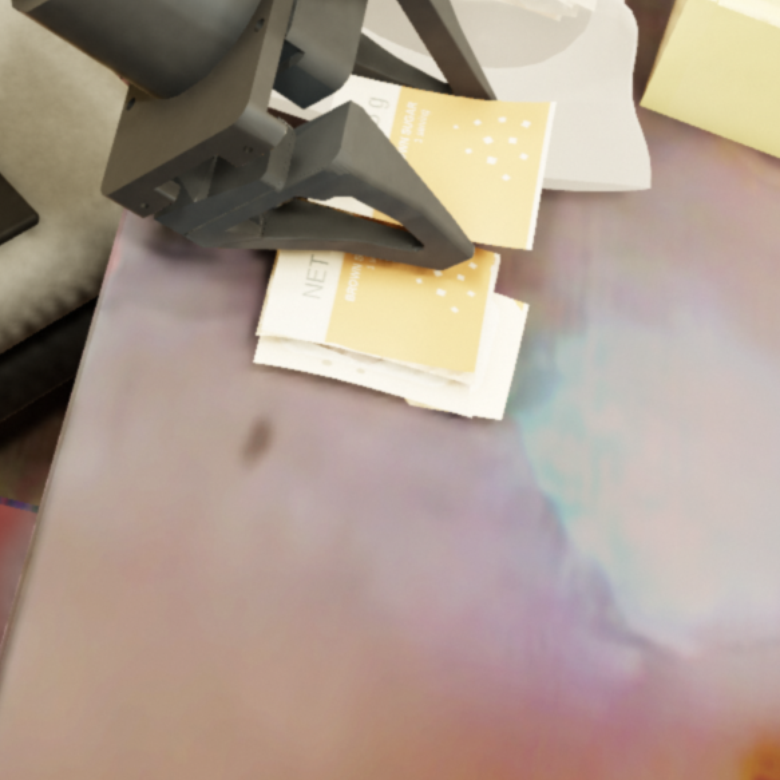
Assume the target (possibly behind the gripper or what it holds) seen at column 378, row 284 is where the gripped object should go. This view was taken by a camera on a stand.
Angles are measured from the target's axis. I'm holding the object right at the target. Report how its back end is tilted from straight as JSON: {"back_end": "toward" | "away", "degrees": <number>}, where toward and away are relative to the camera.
{"back_end": "toward", "degrees": 5}
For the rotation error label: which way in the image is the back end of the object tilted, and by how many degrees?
Left, 3°
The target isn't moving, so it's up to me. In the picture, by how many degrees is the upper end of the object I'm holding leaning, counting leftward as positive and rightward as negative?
3°
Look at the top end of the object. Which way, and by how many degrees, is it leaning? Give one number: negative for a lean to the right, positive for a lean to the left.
+3°
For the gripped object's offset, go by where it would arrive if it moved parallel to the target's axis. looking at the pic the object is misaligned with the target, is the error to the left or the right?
to the right
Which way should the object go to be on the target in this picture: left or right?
left
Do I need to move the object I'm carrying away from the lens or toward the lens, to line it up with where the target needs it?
I need to move it toward the lens.
